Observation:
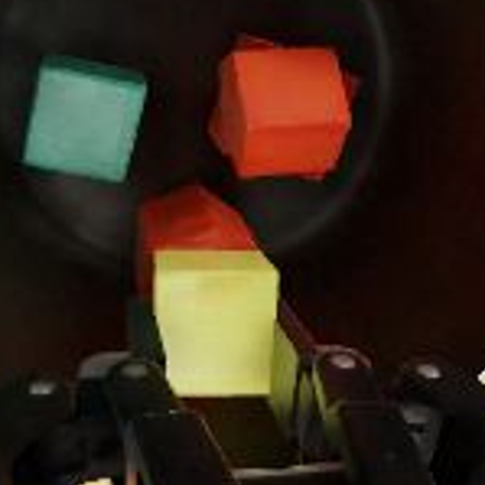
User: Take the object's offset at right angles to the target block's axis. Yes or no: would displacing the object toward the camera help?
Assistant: No

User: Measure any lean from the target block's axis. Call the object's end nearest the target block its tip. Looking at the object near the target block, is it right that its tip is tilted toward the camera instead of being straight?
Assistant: No

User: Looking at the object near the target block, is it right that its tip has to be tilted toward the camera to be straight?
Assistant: Yes
